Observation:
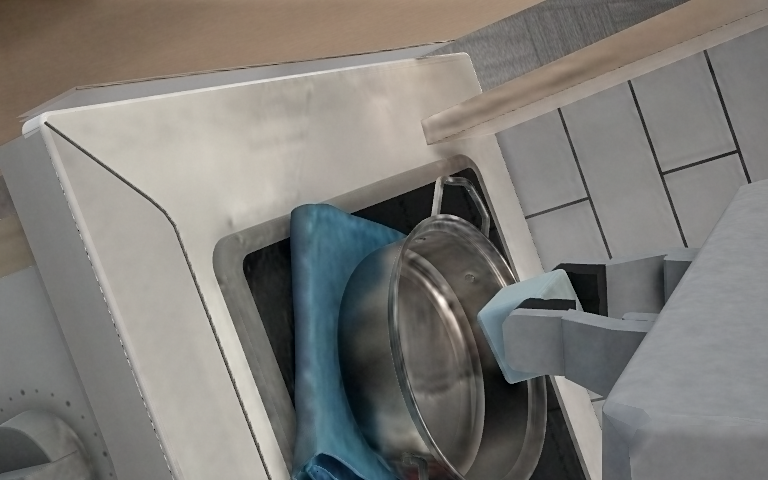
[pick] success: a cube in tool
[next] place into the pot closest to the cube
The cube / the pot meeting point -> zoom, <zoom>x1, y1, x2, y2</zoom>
<zoom>200, 30, 650, 480</zoom>
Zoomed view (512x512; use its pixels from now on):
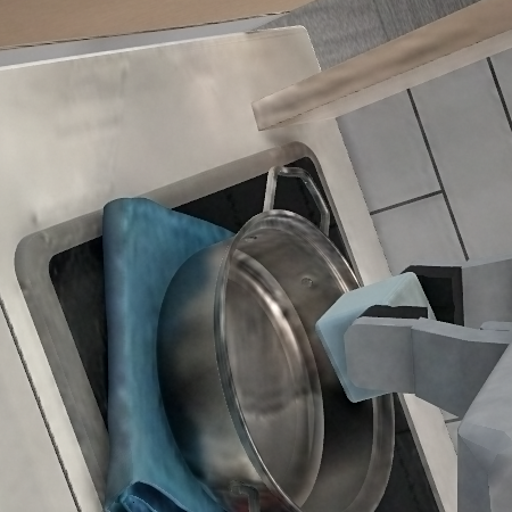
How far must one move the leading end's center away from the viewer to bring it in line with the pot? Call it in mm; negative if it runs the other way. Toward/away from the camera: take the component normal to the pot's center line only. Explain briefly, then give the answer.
Leading end at [345, 347], pot at [315, 366]
Gap along the axis ≈ 29.4 mm
Pushed straight in, it lands at [256, 370]
Its miss has a component of 57.8 px toward the viewer
Scale that way ≈ 1.7 px/mm
Offset = 57.8 / 1.7 = 34.0 mm
Answer: 34.0
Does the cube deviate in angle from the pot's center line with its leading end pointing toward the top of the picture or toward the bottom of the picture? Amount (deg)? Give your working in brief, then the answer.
Leading end at [345, 347]
10 mm back along its center line: [376, 338]
If it were straight, that would be at [377, 339]
The difference has a component of 1.4 px toward the top of the picture
At about 3.73 px/mm, that's 1.4 / 3.73 = 0.4 mm
Its tail end leans asin(0.4 / 10) = 2° that way, so its leading end points toward the bottom of the picture
Answer: 2° down
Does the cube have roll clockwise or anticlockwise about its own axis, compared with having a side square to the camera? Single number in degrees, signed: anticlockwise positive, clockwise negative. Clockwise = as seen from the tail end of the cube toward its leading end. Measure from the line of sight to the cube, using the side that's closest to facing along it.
16
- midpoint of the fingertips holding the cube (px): [373, 319]
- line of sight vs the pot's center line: 61°
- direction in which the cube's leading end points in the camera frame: [-0.79, 0.30, 0.53]
